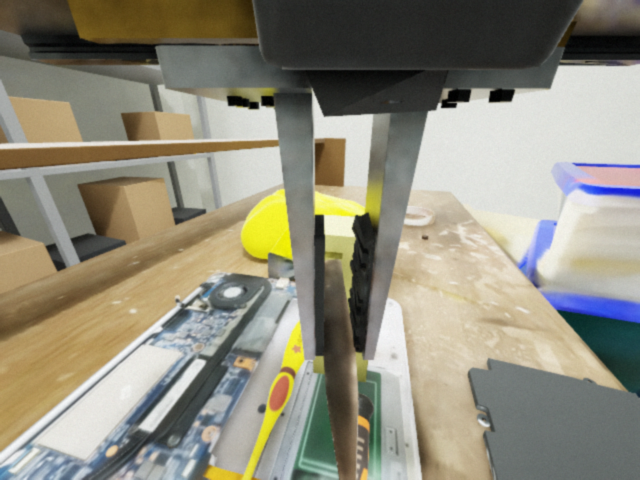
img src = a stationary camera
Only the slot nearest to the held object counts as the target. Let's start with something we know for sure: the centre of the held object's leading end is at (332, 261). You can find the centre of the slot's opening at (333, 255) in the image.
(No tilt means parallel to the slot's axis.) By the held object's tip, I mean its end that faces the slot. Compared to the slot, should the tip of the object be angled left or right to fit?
Right.
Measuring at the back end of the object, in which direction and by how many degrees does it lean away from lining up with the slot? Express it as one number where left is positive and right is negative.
-12°
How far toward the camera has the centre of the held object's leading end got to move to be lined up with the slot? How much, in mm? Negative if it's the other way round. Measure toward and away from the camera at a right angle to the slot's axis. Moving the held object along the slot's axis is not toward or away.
1.4
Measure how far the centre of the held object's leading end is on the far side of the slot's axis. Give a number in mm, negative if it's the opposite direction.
1.4
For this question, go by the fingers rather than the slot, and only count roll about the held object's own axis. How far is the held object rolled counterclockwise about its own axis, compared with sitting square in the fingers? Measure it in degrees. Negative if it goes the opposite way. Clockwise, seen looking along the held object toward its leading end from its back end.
5
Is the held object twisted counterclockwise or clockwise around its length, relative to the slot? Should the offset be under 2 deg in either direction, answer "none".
counterclockwise
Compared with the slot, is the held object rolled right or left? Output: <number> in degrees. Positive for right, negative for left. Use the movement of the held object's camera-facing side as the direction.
-5
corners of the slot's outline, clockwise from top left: (323, 251), (342, 253), (342, 259), (323, 257)
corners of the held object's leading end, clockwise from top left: (324, 260), (340, 258), (340, 262), (325, 263)
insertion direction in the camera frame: [0.22, -0.38, 0.90]
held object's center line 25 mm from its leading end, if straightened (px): (323, 284)
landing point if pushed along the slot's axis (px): (333, 257)
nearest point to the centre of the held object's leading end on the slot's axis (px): (331, 258)
